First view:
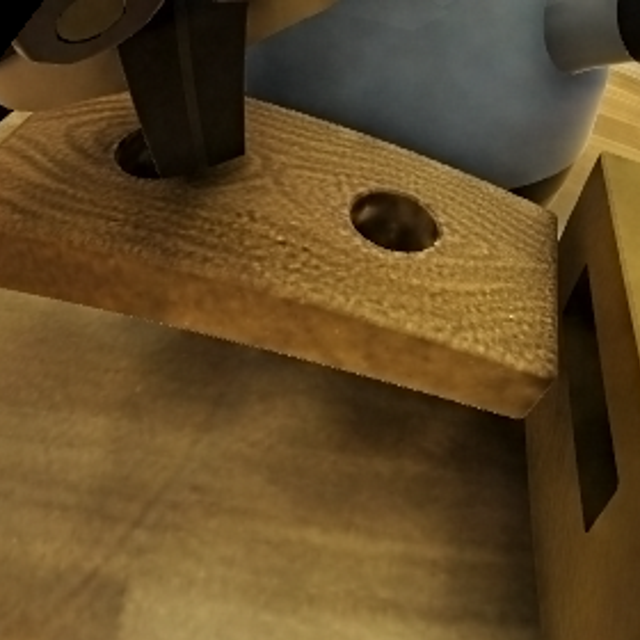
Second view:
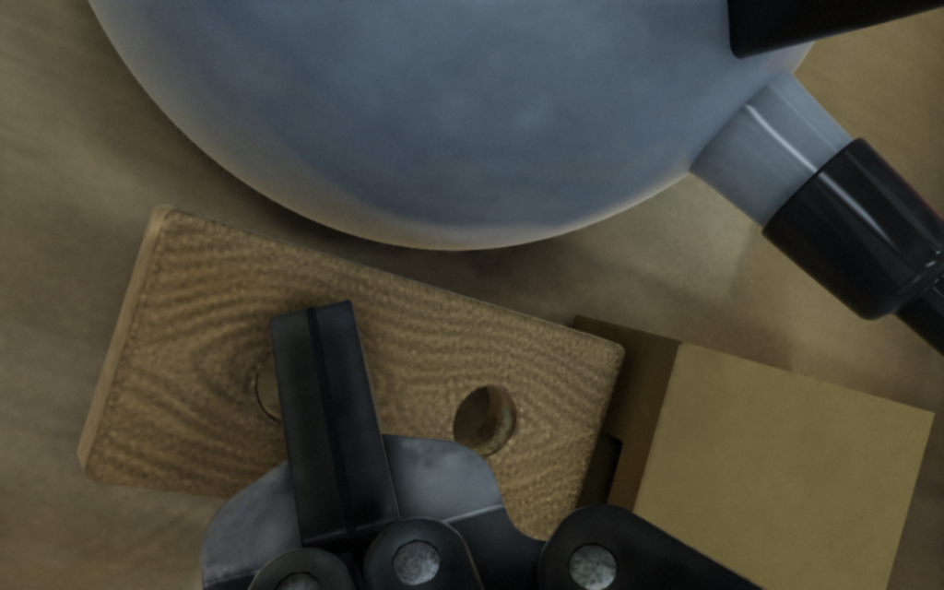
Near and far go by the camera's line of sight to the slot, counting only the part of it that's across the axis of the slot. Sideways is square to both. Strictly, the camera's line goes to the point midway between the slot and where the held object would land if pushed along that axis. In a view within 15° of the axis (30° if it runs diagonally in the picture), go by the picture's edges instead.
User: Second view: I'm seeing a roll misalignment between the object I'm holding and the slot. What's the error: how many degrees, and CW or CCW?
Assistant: 2° CW
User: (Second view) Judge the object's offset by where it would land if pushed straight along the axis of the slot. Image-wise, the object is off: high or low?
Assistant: High
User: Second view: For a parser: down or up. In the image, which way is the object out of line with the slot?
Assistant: up
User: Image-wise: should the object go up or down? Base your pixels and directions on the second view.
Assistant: Down
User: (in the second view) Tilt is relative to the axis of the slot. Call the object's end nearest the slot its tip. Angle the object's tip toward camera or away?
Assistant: toward
